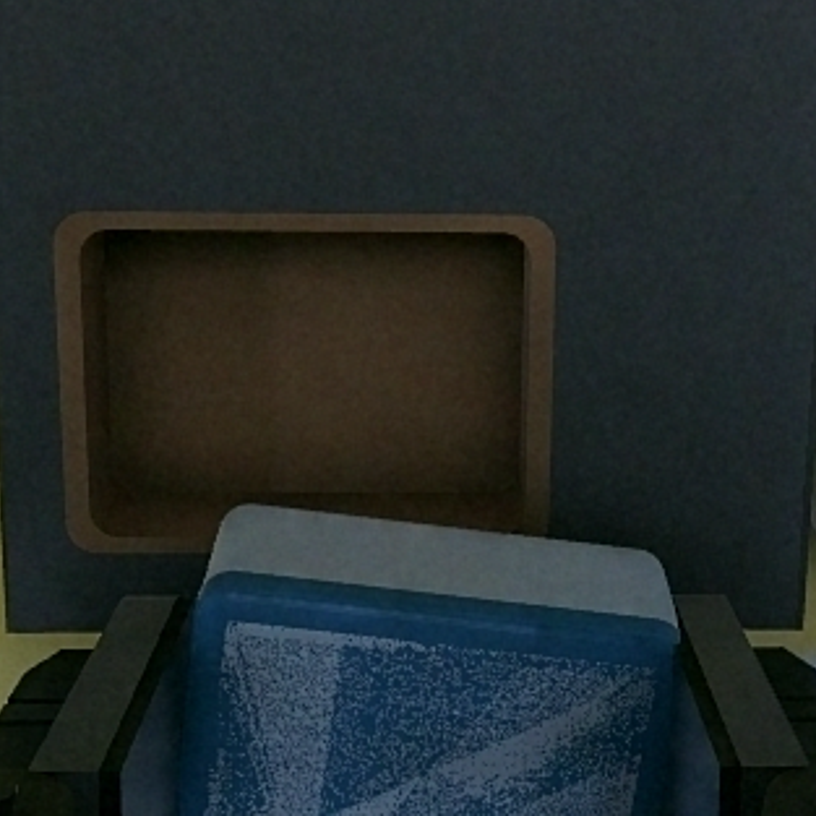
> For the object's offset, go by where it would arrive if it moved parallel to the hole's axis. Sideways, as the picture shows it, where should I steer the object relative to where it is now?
Further left
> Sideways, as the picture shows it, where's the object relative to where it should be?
Too far right
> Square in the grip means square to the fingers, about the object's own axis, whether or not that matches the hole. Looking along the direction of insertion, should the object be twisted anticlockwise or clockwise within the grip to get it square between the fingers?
anticlockwise
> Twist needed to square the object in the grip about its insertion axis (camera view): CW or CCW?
CCW
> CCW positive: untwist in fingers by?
+7°
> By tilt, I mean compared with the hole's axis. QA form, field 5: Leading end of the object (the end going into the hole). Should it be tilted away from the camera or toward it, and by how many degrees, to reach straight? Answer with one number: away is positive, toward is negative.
2°
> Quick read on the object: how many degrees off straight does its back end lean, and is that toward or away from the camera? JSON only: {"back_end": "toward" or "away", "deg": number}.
{"back_end": "away", "deg": 2}
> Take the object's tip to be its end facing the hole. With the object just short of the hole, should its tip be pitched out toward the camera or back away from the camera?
Back away from the camera
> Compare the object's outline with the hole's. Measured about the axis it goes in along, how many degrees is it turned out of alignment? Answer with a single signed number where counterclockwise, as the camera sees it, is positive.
-7 degrees
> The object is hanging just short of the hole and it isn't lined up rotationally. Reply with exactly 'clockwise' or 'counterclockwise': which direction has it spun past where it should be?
clockwise
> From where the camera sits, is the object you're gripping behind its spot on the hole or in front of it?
Behind
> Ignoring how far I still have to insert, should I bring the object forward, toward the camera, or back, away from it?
I should bring it forward.
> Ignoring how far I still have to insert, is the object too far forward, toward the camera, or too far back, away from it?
It's too far back.
